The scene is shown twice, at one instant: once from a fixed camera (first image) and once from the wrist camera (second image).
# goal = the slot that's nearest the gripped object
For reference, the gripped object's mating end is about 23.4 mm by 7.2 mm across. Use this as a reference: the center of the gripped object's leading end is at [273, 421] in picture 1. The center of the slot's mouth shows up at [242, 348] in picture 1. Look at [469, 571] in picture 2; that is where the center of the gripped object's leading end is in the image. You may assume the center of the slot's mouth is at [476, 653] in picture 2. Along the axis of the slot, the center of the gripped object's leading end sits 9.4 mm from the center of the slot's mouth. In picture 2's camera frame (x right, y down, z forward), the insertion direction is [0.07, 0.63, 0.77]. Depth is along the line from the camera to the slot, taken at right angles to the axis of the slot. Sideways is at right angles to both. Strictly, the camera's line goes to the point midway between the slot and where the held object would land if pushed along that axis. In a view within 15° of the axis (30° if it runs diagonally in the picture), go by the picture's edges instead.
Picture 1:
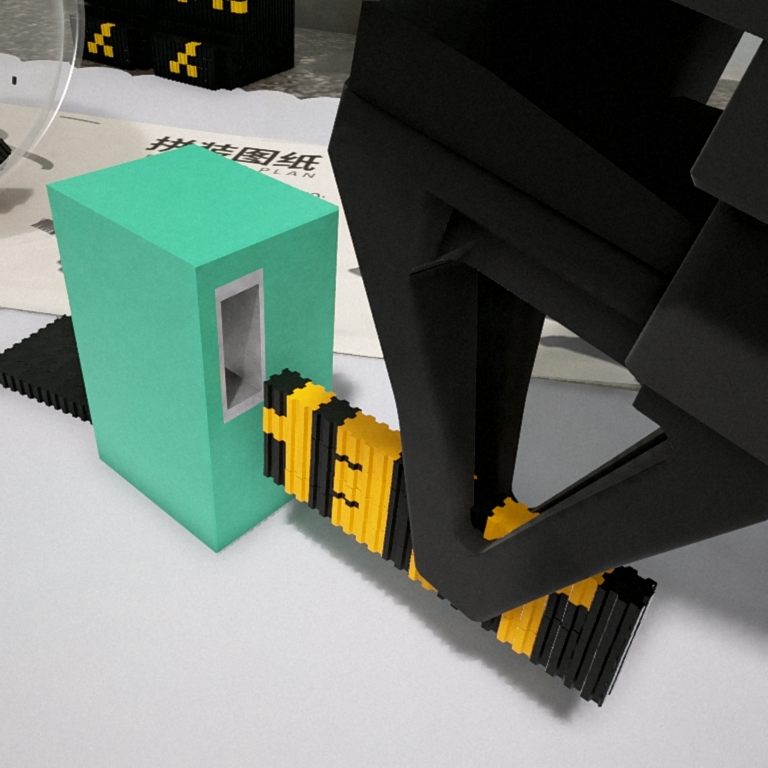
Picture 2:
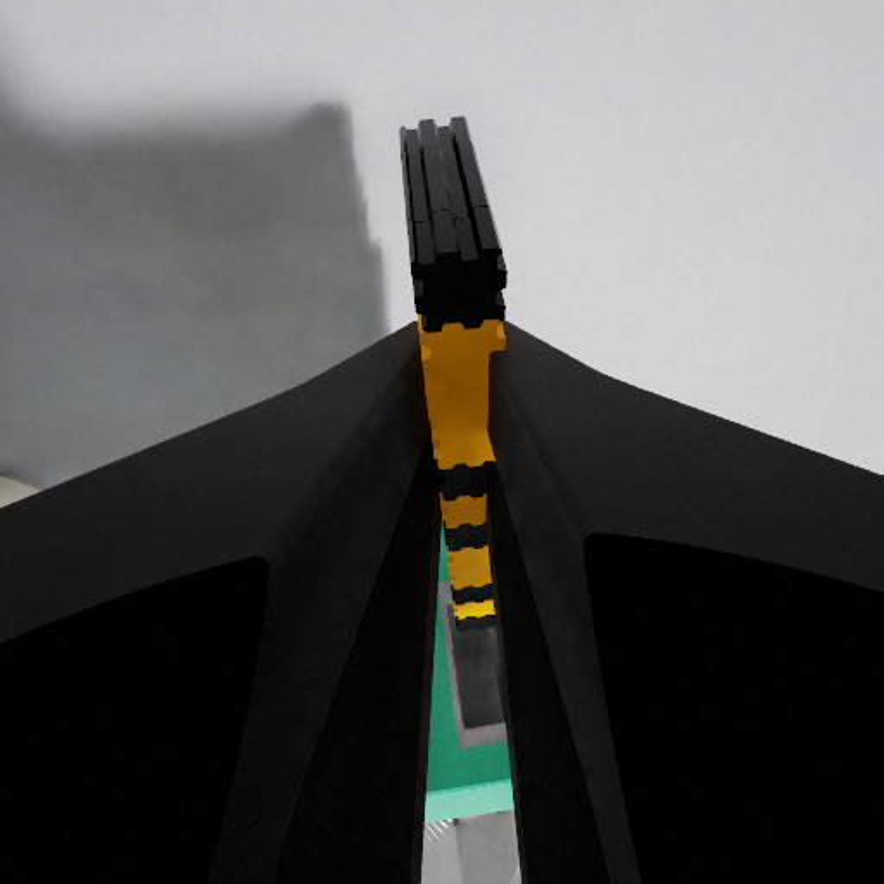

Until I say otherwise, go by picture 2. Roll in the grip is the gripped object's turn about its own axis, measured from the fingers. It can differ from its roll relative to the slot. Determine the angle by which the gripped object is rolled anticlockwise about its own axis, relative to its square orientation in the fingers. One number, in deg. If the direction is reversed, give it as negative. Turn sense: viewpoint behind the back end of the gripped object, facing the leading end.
5.5
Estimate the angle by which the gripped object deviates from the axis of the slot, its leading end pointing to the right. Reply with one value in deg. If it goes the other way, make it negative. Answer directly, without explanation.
-0.5
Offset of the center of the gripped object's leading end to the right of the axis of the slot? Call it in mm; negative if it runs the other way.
-0.3
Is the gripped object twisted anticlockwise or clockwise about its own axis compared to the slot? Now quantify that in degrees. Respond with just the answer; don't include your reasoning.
Clockwise, 2.3°
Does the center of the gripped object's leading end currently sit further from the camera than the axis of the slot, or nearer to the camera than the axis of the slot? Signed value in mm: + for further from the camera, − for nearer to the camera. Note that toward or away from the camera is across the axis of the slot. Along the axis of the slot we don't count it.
12.6
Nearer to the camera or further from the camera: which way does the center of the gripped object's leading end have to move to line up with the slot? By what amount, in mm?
Nearer, 12.6 mm
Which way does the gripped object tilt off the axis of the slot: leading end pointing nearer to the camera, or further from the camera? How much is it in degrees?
Further, 0.8°
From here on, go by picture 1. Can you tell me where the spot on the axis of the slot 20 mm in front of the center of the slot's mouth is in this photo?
[316, 393]
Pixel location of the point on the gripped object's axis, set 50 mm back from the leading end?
[479, 554]
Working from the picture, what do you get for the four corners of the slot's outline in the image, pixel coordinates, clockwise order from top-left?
[220, 300], [259, 283], [261, 390], [227, 410]
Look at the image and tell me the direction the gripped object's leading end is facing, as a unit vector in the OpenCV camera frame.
[-0.76, -0.42, 0.50]
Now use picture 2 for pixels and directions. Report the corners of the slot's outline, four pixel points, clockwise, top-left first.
[444, 594], [489, 587], [514, 721], [462, 729]
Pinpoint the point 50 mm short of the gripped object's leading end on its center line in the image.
[460, 395]
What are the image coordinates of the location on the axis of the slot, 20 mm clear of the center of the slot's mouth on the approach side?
[474, 613]
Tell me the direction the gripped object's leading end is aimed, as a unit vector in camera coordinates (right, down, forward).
[0.06, 0.62, 0.78]
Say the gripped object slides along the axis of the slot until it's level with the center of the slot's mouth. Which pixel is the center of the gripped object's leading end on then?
[470, 591]
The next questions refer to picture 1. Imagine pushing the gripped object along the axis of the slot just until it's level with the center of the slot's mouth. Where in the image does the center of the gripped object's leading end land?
[241, 401]
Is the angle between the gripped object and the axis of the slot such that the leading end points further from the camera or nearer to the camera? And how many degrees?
Further, 0.9°
